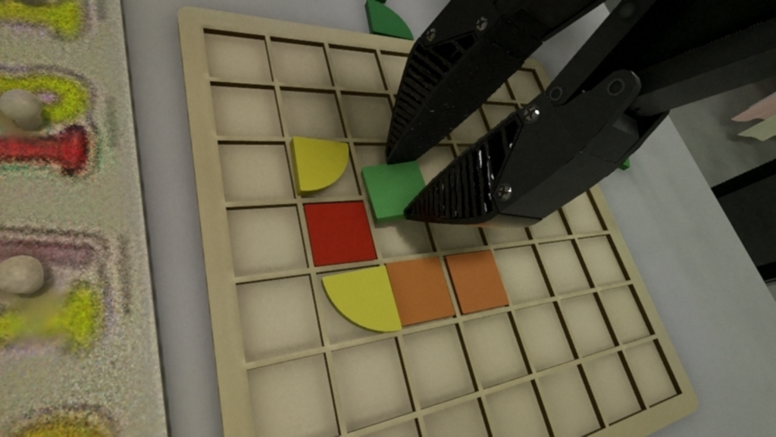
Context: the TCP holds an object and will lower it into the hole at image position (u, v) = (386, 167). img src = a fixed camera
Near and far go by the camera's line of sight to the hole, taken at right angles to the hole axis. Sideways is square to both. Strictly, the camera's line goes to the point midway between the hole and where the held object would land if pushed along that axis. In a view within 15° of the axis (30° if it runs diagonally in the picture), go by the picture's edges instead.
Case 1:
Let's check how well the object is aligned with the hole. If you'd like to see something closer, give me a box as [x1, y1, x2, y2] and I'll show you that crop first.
[270, 80, 490, 300]
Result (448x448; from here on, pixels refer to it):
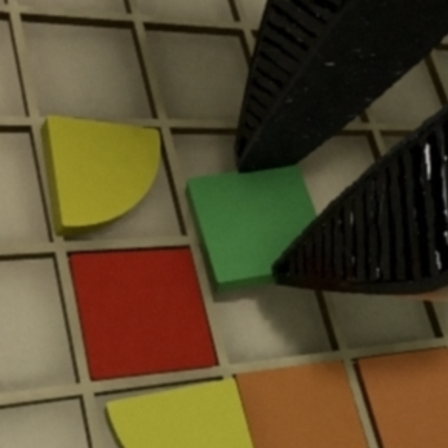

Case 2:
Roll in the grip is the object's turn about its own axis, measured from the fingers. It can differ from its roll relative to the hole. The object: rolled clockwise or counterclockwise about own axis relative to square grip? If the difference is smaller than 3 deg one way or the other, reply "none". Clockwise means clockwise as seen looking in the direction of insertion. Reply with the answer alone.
none

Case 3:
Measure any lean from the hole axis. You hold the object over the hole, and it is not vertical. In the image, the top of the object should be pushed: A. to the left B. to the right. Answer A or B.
B

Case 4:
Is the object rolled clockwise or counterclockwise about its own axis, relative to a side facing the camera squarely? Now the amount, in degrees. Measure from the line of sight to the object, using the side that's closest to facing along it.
Counterclockwise, 33 deg

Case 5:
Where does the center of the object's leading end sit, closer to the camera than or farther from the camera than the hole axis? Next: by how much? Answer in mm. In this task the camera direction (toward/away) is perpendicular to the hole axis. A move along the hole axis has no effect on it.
Closer, 11.9 mm

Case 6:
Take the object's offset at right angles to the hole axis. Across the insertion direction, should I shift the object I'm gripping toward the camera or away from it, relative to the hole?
I should shift it away from the camera.
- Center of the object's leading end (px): [255, 231]
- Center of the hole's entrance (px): [236, 179]
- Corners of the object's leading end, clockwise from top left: [183, 190], [293, 175], [328, 273], [214, 293]
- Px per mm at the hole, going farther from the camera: 3.3
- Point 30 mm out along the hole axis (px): [292, 104]
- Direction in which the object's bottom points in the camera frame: [-0.17, 0.47, 0.86]
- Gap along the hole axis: 4.6 mm
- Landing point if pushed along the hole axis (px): [247, 241]
